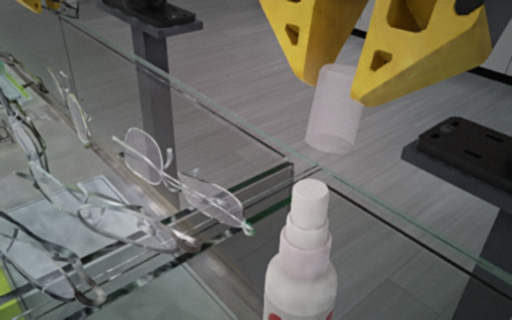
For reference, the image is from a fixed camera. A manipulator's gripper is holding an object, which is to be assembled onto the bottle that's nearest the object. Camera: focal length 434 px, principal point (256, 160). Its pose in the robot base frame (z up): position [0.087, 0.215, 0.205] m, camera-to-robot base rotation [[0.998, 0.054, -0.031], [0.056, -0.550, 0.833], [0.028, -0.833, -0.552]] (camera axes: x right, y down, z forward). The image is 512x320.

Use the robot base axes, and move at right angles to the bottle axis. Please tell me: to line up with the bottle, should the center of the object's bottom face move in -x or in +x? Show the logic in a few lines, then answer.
Move right ≈ -3.8 mm, along [0.99, -0.14, 0.00]
Move away from the camera ≈ -6.8 mm, along [0.14, 0.99, 0.00]
x: -3.8 × 0.99 + -6.8 × 0.14 = -4.7 mm
Answer: -x
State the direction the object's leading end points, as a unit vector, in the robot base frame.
[-0.10, -0.14, -0.99]
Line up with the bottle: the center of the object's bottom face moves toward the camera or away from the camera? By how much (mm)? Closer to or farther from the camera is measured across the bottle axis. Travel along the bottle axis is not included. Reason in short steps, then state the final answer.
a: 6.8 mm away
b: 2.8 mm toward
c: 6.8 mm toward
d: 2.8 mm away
Leading end at (328, 142), bottle at (311, 188)
Gap along the axis ≈ 14.9 mm
Pushed straight on, it lands at (323, 178)
Its miss has a component of 11.4 px away from the camera
Scale that way ≈ 1.68 px/mm
Offset = 11.4 / 1.68 = 6.8 mm
Answer: c
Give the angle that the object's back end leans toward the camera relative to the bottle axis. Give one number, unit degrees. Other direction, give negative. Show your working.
If it were straight, the object would be seen about 60° from end-on
It's seen about 68° from end-on
Its back end leans 68 - 60 = 8° away from the camera, so its leading end points toward the camera
Answer: -8
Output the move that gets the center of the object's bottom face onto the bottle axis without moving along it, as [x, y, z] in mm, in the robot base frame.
[-4.7, -6.2, 0.0]
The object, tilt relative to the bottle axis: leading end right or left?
Left
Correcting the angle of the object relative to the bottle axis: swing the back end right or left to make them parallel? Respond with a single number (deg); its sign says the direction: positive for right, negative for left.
-5
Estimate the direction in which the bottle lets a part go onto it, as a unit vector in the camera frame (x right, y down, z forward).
[-0.03, 0.83, 0.55]
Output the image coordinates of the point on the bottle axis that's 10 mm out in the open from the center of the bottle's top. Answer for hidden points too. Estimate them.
(314, 164)
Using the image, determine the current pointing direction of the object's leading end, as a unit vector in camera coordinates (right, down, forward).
[-0.14, 0.89, 0.43]
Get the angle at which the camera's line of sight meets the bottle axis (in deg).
53 deg
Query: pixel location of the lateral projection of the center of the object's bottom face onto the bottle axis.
(315, 151)
